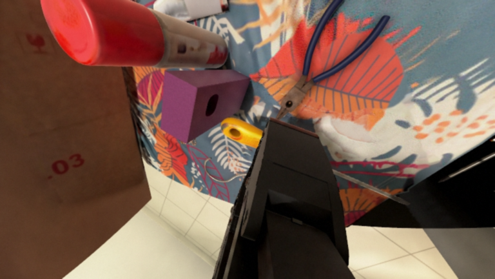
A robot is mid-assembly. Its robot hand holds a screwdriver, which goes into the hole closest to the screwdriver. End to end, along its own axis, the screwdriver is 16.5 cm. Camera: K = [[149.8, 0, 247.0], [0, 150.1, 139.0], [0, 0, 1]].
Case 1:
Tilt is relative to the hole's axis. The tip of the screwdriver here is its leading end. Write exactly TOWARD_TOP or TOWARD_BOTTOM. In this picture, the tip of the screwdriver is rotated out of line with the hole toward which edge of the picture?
TOWARD_BOTTOM

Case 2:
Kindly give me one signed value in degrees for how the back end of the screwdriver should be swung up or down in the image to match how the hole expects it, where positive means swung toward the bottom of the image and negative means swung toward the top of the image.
+5°

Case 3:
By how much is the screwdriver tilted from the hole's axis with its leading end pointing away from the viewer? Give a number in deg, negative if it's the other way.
-1

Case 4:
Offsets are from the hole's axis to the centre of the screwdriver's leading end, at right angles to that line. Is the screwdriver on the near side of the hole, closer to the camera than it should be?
No

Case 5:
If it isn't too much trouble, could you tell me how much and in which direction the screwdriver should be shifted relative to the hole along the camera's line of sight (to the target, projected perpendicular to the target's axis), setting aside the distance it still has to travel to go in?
9.5 mm toward the camera
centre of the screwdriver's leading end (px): (221,123)
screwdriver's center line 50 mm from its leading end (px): (272,145)
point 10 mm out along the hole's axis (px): (222,110)
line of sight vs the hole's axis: 66°
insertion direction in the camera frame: [-0.87, -0.48, 0.12]
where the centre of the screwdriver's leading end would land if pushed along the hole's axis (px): (211,117)
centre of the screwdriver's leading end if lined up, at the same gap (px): (223,111)
